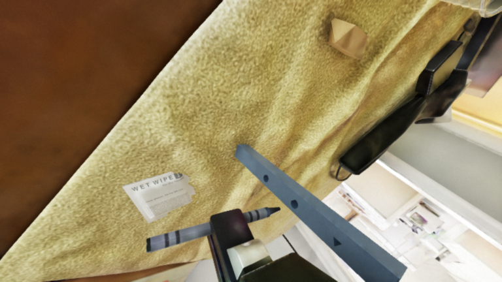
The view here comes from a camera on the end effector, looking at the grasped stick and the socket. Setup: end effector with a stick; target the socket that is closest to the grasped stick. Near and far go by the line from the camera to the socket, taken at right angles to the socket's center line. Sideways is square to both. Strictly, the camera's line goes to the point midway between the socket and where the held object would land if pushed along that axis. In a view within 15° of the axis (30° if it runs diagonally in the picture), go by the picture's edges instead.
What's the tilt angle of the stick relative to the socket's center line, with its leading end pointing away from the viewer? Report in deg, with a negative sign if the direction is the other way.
-7.9
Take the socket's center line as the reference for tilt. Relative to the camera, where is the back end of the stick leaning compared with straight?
Away from the camera
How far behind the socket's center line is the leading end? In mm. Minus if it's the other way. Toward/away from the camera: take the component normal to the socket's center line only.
-0.1
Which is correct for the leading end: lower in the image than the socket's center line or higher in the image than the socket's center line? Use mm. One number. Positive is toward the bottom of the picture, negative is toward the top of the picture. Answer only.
0.1
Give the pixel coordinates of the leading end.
[279, 208]
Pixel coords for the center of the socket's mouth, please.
[294, 204]
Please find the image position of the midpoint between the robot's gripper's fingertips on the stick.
[222, 219]
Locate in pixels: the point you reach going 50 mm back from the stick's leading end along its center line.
[220, 225]
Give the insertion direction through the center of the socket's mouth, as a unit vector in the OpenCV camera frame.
[0.79, 0.03, 0.61]
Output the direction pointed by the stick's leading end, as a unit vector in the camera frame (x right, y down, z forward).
[0.86, -0.03, 0.50]
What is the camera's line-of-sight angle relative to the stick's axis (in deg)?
54.1 degrees
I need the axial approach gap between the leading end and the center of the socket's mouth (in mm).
18.1 mm
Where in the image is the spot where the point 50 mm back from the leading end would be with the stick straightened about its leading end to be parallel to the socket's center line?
[224, 224]
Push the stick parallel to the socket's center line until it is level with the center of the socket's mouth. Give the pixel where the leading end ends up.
[294, 204]
